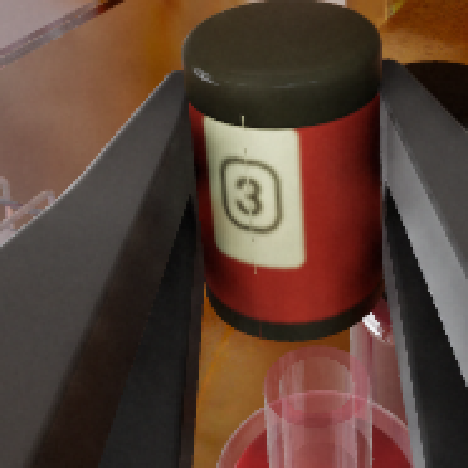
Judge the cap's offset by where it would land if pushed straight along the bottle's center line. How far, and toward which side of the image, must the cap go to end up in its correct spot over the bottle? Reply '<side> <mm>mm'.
right 1.8mm
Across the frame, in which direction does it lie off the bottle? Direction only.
left
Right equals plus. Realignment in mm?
1.8 mm
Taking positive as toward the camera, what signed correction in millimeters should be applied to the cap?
+2.6 mm
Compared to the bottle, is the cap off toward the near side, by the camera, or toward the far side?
Toward the far side, 2.6 mm.
